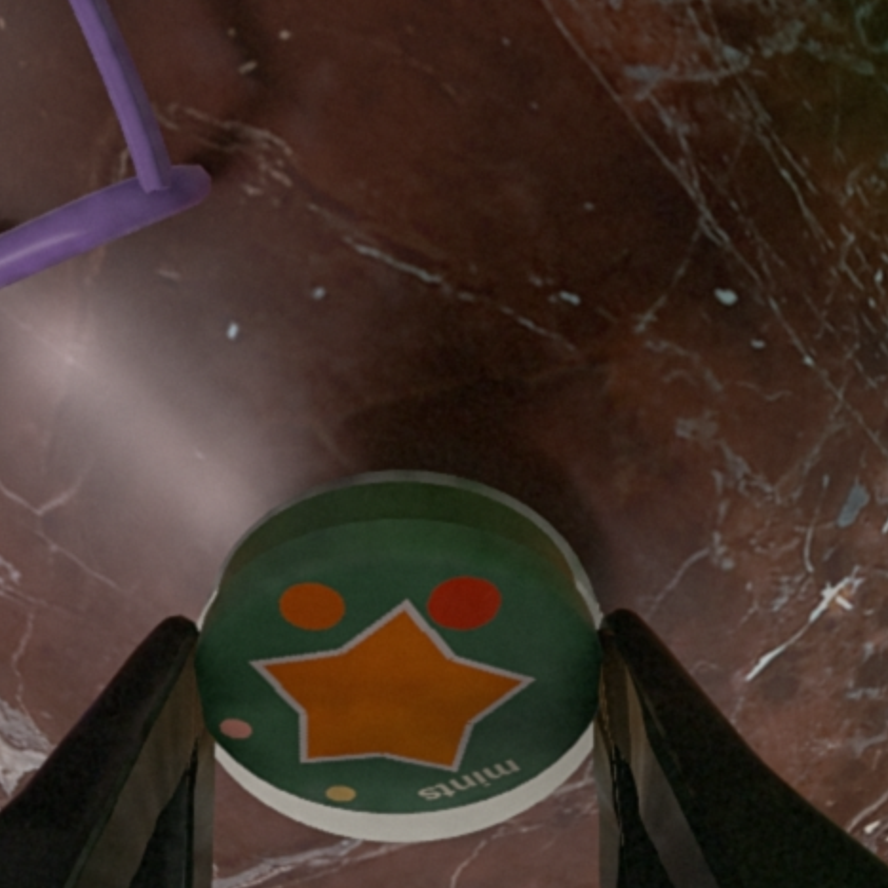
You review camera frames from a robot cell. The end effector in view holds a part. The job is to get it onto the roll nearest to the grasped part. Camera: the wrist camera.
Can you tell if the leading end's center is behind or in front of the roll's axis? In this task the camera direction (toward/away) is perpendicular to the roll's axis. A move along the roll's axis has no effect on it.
in front
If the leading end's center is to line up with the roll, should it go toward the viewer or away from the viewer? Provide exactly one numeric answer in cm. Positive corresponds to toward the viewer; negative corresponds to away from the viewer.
-3.09
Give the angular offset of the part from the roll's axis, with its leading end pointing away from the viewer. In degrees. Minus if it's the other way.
-12
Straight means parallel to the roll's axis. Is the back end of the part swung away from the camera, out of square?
Yes
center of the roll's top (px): [401, 699]
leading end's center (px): [397, 620]
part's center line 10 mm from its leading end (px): [398, 678]
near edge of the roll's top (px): [401, 508]
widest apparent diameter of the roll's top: 427 px
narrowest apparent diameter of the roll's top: 331 px
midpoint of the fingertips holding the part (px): [398, 666]
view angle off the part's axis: 45°
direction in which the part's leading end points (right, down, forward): [0.00, -0.42, 0.91]
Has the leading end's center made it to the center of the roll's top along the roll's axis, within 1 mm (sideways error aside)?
no
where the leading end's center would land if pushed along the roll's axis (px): [398, 539]
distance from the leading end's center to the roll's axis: 3.09 cm
